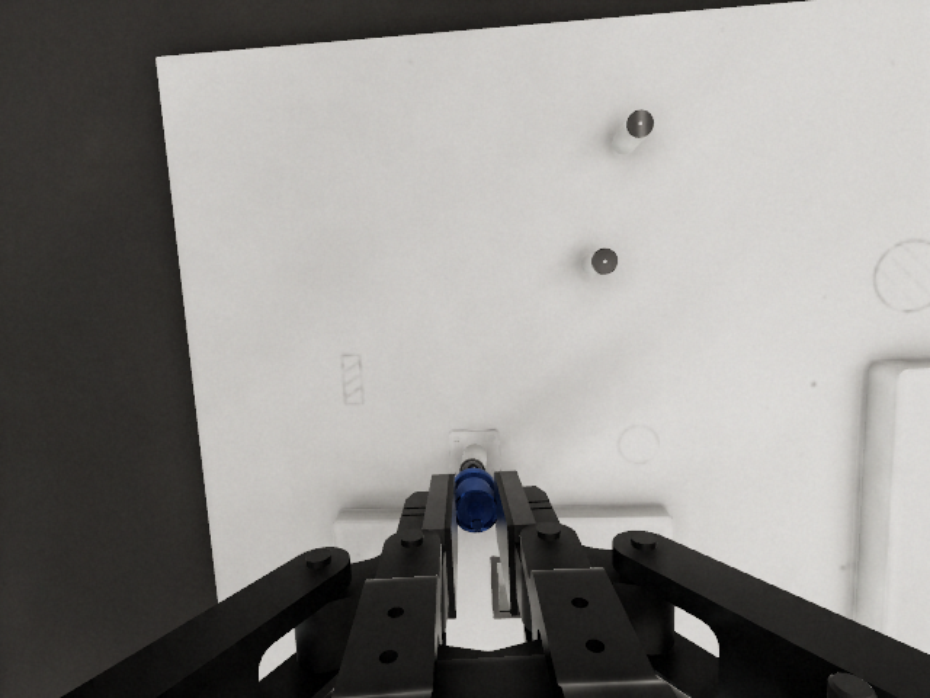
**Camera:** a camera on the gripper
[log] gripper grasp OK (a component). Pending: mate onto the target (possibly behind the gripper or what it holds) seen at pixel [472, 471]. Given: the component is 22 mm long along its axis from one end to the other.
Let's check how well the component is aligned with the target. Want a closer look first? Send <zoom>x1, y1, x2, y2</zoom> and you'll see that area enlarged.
<zoom>380, 410, 530, 560</zoom>
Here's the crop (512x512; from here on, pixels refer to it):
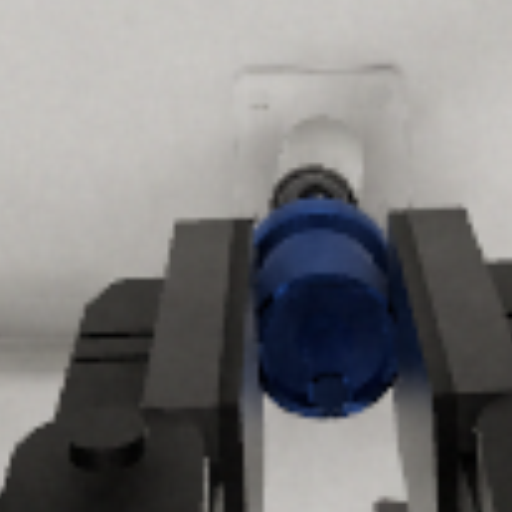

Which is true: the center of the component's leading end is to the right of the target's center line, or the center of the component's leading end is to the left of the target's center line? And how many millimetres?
1.1 mm right

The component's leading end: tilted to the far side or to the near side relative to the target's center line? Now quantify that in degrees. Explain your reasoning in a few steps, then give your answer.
Leading end at [317, 268]
20 mm back along its center line: [326, 379]
If it were straight, that would be at [304, 367]
The difference has a component of 8.7 px to the far side
At about 11.65 px/mm, that's 8.7 / 11.65 = 0.7 mm
Its tail end leans asin(0.7 / 20) = 2° that way, so its leading end points to the near side
Answer: 2° to the near side

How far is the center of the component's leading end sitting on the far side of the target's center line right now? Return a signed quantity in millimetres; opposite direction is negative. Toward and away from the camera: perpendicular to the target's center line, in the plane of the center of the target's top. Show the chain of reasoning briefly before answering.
Leading end at [317, 268], target at [313, 210]
Gap along the axis ≈ 1.6 mm
Pushed straight on, it lands at [318, 261]
Its miss has a component of 49.5 px to the far side
Scale that way ≈ 10.22 px/mm
Offset = 49.5 / 10.22 = 4.8 mm
Answer: 4.8

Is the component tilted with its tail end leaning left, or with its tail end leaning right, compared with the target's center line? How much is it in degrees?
5° right

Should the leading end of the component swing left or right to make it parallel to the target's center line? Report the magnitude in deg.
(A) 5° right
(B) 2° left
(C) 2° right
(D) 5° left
A
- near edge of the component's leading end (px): [327, 195]
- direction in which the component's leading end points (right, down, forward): [-0.02, -0.17, 0.98]
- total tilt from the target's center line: 6°
